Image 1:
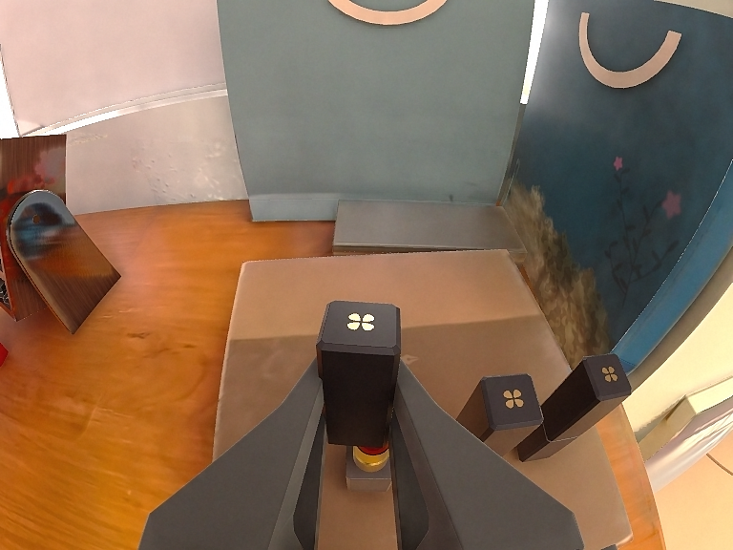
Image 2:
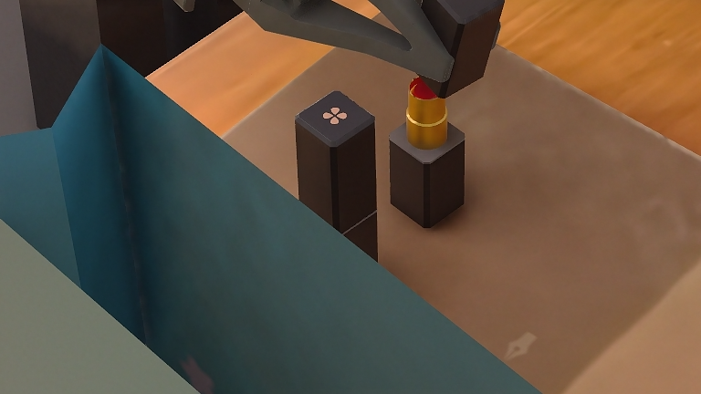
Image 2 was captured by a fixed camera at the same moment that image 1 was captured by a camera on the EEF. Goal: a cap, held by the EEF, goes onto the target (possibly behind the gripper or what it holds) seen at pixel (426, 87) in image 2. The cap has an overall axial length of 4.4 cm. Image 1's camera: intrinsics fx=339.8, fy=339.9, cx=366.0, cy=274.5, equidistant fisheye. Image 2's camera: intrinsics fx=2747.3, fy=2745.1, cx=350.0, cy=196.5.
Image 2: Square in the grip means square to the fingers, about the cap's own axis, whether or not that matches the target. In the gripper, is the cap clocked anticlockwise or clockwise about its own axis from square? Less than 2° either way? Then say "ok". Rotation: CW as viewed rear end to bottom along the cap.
clockwise

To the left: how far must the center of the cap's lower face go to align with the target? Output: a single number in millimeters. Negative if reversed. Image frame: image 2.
6.4

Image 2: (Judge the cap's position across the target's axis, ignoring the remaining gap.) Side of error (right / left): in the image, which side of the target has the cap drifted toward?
Right

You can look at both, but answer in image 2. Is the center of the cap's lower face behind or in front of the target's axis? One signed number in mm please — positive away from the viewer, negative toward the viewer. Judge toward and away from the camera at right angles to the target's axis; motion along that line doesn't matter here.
1.3

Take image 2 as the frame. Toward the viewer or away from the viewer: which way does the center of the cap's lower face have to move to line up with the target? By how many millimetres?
toward, 1.3 mm

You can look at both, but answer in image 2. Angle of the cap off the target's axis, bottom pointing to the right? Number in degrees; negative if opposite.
-8.9

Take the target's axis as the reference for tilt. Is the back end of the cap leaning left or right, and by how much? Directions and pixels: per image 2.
Right, 8.9°

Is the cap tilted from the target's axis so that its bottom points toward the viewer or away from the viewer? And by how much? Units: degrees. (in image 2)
away, 10.2°

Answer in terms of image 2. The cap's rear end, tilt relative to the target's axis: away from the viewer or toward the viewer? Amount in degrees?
toward, 10.2°

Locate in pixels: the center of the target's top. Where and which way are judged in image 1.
(373, 438)

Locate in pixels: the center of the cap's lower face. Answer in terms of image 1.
(358, 421)

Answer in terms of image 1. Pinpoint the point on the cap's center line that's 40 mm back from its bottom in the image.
(360, 333)

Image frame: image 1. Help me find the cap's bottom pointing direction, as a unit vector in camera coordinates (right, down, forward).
[-0.03, 0.86, 0.50]

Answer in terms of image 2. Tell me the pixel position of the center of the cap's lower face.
(445, 67)

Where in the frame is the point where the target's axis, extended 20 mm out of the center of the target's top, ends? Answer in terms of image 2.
(426, 45)

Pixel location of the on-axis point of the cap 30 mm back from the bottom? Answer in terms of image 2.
(459, 15)

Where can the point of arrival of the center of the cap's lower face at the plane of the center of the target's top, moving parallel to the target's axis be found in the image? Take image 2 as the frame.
(445, 85)

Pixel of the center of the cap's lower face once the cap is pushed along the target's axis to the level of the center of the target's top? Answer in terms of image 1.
(357, 429)

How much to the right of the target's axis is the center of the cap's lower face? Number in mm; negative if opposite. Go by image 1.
-5.8

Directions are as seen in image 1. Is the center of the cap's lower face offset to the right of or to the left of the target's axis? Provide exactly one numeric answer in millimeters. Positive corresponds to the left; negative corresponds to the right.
5.8

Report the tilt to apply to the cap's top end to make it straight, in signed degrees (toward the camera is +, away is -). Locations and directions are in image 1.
+13.5°

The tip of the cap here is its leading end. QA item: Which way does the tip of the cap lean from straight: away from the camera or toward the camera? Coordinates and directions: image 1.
The tip leans 13.5° toward the camera.
